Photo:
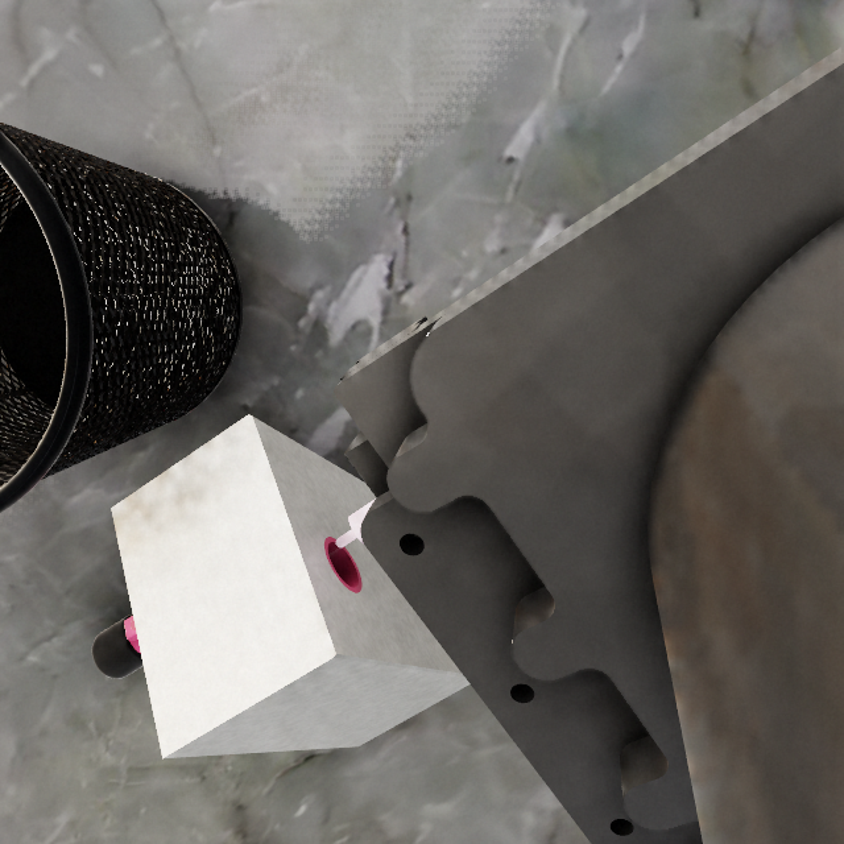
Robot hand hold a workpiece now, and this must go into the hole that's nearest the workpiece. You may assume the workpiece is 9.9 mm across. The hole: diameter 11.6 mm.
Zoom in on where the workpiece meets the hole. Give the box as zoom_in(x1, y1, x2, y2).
zoom_in(270, 470, 410, 610)
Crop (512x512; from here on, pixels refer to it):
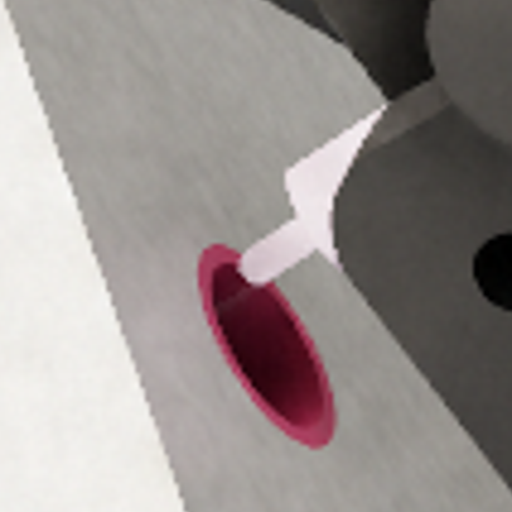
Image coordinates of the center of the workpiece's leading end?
[243, 275]
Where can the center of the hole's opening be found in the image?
[267, 344]
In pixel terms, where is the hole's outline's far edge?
[295, 326]
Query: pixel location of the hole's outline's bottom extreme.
[316, 426]
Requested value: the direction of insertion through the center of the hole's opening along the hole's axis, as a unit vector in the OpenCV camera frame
[-0.83, 0.53, 0.18]
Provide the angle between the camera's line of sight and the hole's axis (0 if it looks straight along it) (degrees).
69
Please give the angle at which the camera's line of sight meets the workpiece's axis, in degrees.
72
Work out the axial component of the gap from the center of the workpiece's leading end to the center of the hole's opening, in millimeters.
1.2
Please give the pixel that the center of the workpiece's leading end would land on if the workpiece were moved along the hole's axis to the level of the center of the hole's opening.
[227, 284]
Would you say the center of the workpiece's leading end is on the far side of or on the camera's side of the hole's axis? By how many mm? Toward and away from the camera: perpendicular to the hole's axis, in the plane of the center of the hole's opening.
0.6 mm to the camera's side
